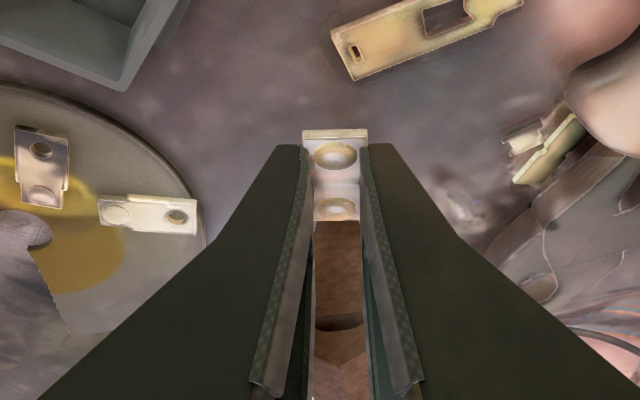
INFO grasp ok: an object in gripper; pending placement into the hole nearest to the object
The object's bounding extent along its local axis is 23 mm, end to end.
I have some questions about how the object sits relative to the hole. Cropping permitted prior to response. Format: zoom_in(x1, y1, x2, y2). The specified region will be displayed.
zoom_in(200, 50, 530, 380)
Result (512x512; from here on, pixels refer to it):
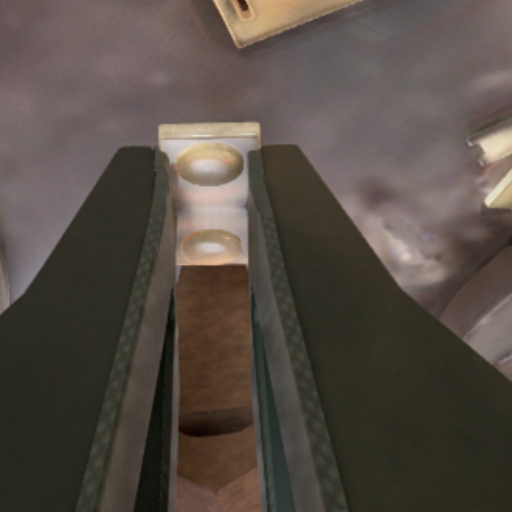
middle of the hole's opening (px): [215, 422]
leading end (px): [212, 263]
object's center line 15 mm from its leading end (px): [210, 185]
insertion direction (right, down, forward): [0.19, 0.69, 0.70]
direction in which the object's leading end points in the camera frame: [0.03, 0.55, 0.84]
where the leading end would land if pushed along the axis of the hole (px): [245, 393]
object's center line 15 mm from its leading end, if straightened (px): [187, 165]
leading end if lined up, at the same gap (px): [177, 293]
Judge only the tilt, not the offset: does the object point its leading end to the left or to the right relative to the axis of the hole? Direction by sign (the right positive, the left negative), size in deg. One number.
-6
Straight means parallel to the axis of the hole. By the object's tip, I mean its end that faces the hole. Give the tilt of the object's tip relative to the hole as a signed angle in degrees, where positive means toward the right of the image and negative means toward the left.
-6°
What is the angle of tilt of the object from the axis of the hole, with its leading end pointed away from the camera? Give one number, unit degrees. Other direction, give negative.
13
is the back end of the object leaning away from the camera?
no
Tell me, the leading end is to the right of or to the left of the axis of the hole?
right
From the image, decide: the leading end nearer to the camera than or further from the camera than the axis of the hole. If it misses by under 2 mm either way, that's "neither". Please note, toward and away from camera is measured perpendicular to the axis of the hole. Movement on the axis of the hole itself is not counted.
further
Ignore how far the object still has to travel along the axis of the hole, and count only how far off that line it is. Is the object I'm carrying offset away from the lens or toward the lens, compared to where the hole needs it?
It's offset away from the lens.
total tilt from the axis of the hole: 15°
